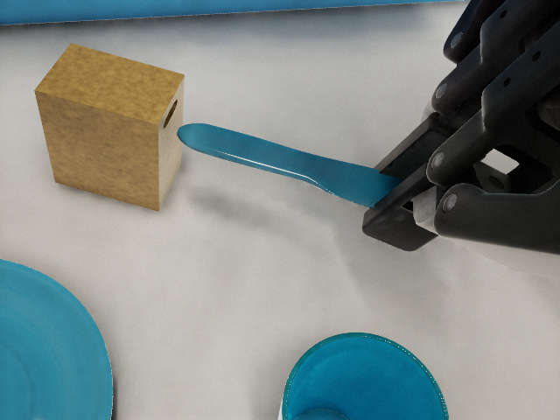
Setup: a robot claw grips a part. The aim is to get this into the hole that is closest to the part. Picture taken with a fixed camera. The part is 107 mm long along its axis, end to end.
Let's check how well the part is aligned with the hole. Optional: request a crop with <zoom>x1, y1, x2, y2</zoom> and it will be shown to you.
<zoom>140, 10, 330, 200</zoom>
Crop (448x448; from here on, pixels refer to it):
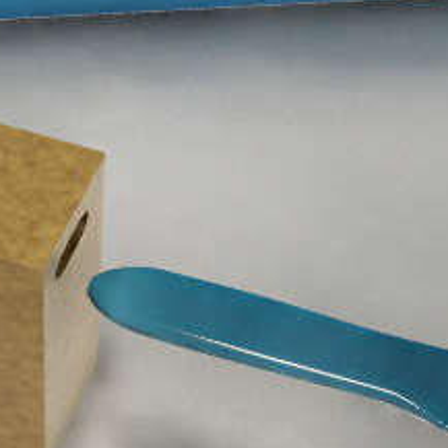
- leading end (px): [90, 284]
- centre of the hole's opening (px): [72, 244]
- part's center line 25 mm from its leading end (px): [255, 329]
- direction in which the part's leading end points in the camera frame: [-0.96, -0.27, 0.04]
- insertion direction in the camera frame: [-0.96, -0.27, 0.01]
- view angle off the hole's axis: 77°
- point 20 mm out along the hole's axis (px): [206, 281]

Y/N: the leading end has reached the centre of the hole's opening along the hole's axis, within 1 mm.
no
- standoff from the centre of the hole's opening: 4 mm
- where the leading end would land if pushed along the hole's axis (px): [67, 278]
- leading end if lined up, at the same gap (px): [96, 251]

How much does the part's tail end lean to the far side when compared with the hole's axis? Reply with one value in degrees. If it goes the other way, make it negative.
-1

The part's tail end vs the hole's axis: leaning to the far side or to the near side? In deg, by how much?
near side, 1°

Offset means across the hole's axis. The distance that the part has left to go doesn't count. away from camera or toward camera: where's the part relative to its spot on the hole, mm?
away from camera, 2 mm

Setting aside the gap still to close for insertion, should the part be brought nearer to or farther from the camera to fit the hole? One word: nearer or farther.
nearer
